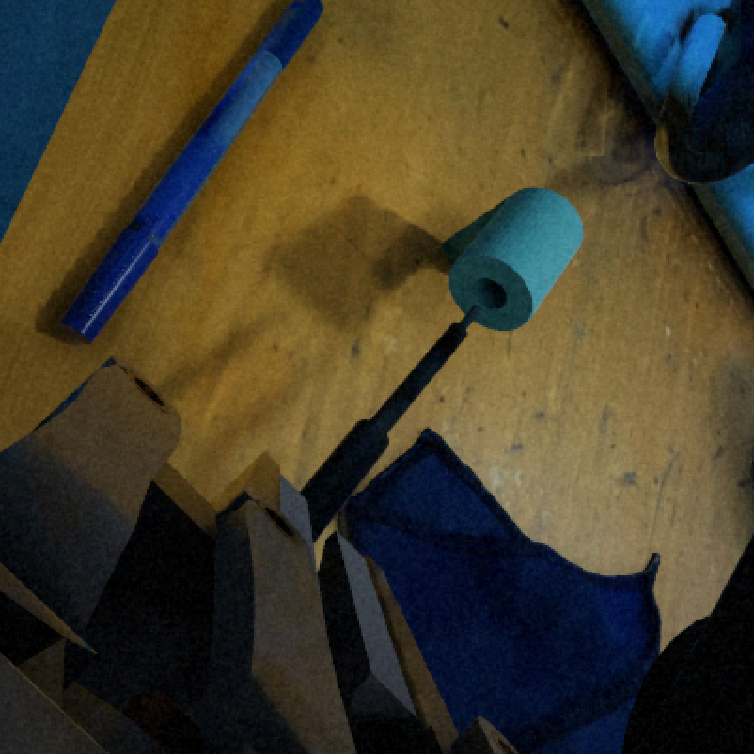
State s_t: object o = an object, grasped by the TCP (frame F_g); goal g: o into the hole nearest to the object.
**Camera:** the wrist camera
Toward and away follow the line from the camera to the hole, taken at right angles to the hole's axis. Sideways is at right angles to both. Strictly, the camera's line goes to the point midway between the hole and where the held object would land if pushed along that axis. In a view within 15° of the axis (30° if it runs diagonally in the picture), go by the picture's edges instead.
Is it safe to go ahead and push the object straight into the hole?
Yes. It's lined up and straight, so push it straight in.
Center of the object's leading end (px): [476, 308]
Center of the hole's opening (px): [489, 293]
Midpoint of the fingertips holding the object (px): [283, 555]
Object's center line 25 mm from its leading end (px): [425, 372]
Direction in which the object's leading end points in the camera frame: [0.53, -0.58, 0.62]
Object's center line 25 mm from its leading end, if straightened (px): [427, 373]
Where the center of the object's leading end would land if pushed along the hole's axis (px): [488, 293]
